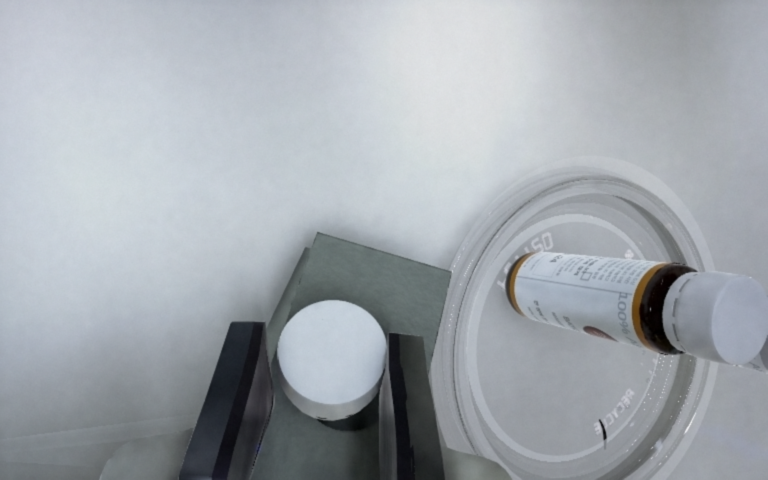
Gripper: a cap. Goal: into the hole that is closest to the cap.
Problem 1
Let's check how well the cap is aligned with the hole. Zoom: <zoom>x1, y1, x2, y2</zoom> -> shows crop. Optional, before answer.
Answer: <zoom>240, 270, 450, 480</zoom>
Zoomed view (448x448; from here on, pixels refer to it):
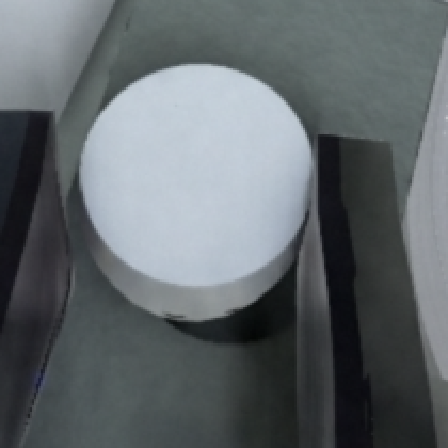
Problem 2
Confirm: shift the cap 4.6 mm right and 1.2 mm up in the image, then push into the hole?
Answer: No. Tilt the cap's rear end 6° down in the image, pivoting on its leading end. Then make that move, and push it straight in.
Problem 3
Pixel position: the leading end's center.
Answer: [194, 215]
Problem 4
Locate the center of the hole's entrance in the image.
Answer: [231, 235]
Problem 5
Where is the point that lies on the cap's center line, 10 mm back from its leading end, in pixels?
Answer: [197, 182]
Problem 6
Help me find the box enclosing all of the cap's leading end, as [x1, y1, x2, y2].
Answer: [89, 119, 297, 321]
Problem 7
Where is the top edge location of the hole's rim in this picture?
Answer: [234, 133]
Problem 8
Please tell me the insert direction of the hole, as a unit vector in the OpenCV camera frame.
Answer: [-0.12, 0.42, 0.90]
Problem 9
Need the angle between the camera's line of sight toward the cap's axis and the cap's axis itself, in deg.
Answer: 18°
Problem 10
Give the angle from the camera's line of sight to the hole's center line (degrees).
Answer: 11°
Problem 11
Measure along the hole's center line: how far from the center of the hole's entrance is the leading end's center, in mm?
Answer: Unclear when looking along the axis: about 5 to 20 mm. A side view would settle it.
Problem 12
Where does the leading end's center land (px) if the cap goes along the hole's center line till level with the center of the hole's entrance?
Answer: [189, 245]
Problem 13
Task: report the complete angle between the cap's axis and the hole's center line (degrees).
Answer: 6°
